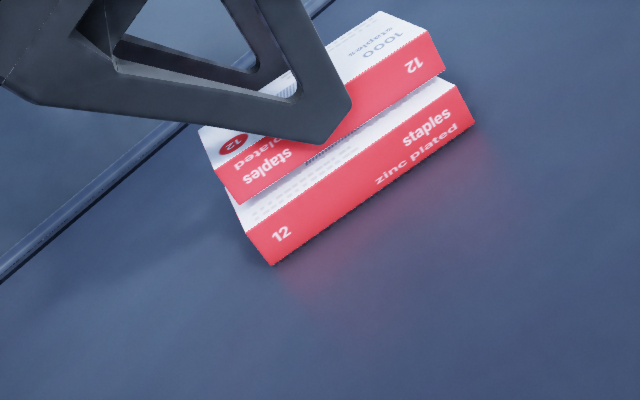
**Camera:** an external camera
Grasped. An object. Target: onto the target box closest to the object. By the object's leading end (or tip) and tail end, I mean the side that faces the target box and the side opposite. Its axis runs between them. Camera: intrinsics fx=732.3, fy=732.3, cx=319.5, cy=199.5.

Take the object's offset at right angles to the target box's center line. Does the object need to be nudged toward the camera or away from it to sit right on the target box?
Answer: Toward it
